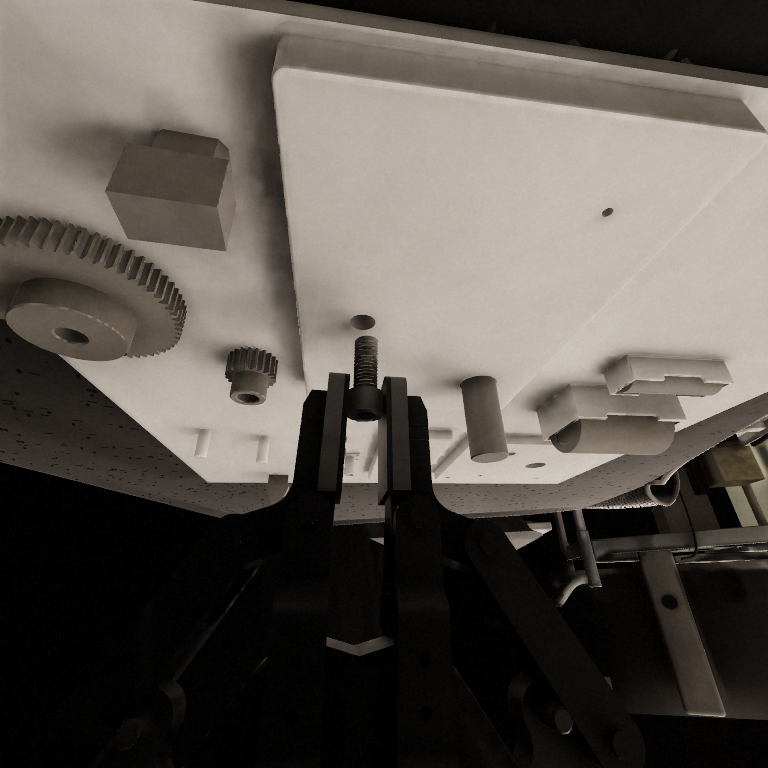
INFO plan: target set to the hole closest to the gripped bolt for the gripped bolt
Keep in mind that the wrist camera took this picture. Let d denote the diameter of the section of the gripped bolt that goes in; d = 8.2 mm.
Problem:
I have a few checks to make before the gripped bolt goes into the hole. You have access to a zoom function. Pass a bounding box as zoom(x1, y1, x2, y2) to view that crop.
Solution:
zoom(280, 280, 440, 440)
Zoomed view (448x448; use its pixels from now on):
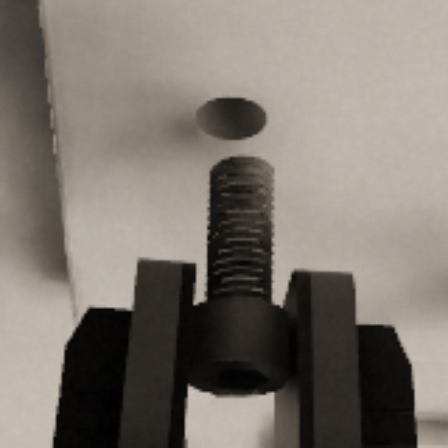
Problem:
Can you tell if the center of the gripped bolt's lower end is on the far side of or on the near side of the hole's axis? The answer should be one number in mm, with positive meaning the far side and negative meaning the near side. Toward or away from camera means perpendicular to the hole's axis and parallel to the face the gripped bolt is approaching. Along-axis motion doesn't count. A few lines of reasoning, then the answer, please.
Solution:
Leading end at [242, 171], hole at [230, 119]
Gap along the axis ≈ 5.7 mm
Pushed straight in, it lands at [241, 134]
Its miss has a component of 14.5 px to the far side
Scale that way ≈ 4.6 px/mm
Offset = 14.5 / 4.6 = 3.2 mm
Final answer: 3.2
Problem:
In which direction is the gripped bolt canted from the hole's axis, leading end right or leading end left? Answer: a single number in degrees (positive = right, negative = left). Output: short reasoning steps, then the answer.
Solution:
Leading end at [242, 171]
20 mm back along its center line: [238, 315]
If it were straight, that would be at [242, 312]
The difference has a component of 4.2 px left
At about 8.37 px/mm, that's 4.2 / 8.37 = 0.5 mm
Its rear end leans asin(0.5 / 20) = 1° that way, so its leading end points right
Final answer: 1
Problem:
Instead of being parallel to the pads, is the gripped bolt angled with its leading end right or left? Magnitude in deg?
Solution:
1° left
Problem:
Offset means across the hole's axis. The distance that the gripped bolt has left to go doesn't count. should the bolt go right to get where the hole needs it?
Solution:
no
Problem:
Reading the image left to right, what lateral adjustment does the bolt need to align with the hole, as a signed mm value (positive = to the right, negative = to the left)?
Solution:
-1.4 mm
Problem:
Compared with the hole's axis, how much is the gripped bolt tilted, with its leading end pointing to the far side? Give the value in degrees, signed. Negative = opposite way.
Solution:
-3
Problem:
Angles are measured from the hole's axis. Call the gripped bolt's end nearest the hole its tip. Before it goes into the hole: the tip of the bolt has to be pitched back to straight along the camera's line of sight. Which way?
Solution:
Away from the lens
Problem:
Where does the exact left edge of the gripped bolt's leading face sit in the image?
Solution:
[209, 170]
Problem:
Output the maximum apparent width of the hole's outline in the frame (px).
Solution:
70
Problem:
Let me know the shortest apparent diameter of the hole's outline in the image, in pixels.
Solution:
42
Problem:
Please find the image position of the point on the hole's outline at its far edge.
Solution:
[230, 140]
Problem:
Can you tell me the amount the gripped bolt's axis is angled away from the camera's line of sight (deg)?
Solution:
59
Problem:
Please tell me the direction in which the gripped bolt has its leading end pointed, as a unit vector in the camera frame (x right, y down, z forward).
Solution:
[0.00, -0.91, 0.41]
